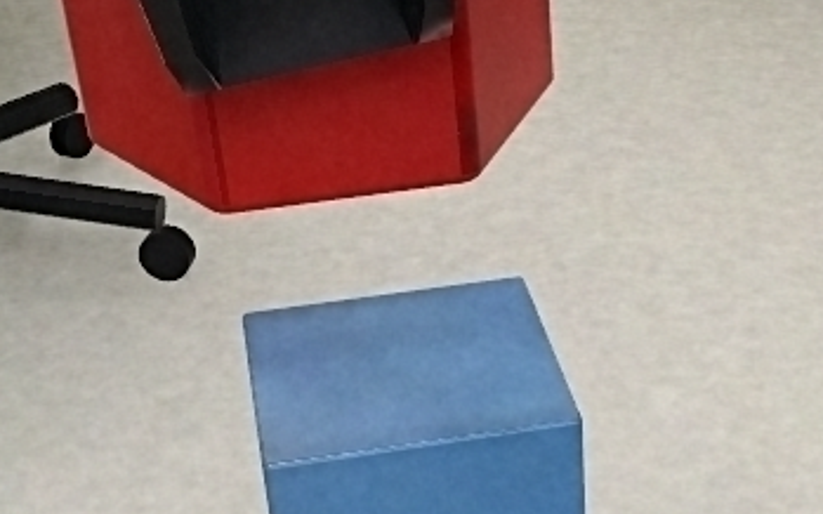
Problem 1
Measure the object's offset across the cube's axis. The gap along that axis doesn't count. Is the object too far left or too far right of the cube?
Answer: left

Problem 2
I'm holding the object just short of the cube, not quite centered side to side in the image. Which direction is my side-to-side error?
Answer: Leftward.

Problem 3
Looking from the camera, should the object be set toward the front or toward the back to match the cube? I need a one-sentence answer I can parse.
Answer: It should be set toward the front.
